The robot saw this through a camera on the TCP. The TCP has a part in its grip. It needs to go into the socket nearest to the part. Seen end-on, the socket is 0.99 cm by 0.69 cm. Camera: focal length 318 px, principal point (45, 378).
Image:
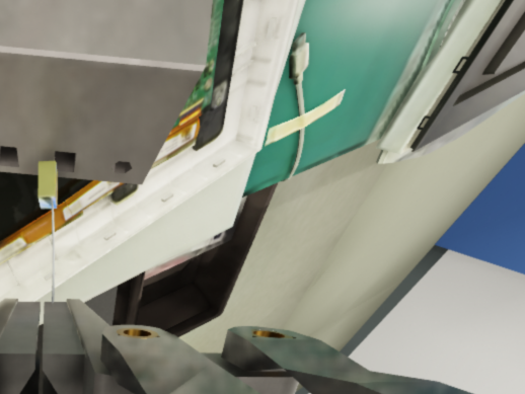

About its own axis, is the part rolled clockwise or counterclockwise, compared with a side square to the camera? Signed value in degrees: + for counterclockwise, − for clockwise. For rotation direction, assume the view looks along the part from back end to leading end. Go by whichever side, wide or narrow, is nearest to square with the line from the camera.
6

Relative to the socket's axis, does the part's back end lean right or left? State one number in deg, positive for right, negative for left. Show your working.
Leading end at (48, 167)
30 mm back along its center line: (47, 261)
If it were straight, that would be at (40, 260)
The difference has a component of 6.9 px right
At about 3.02 px/mm, that's 6.9 / 3.02 = 2.3 mm
Its back end leans asin(2.3 / 30) = 4° that way, so its leading end points left
Answer: 4

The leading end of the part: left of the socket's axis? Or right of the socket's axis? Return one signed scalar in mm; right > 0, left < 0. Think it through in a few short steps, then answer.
Leading end at (48, 167), socket at (64, 162)
Gap along the axis ≈ 2.3 mm
Pushed straight in, it lands at (49, 160)
Its miss has a component of 15.8 px left
Scale that way ≈ 3.06 px/mm
Offset = 15.8 / 3.06 = 5.2 mm
Answer: -5.2

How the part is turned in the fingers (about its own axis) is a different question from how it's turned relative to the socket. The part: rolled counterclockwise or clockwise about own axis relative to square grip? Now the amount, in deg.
6° counterclockwise

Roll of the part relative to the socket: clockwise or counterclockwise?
counterclockwise

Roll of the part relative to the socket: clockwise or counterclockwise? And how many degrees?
6° counterclockwise

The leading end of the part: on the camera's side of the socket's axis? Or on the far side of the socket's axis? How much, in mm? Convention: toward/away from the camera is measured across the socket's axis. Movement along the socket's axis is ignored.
0.0 mm

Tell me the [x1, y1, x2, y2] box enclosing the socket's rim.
[53, 151, 76, 172]

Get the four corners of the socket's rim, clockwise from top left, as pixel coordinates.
(54, 151), (76, 153), (73, 172), (53, 170)

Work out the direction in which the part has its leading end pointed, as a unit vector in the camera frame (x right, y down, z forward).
[0.01, -1.00, -0.05]
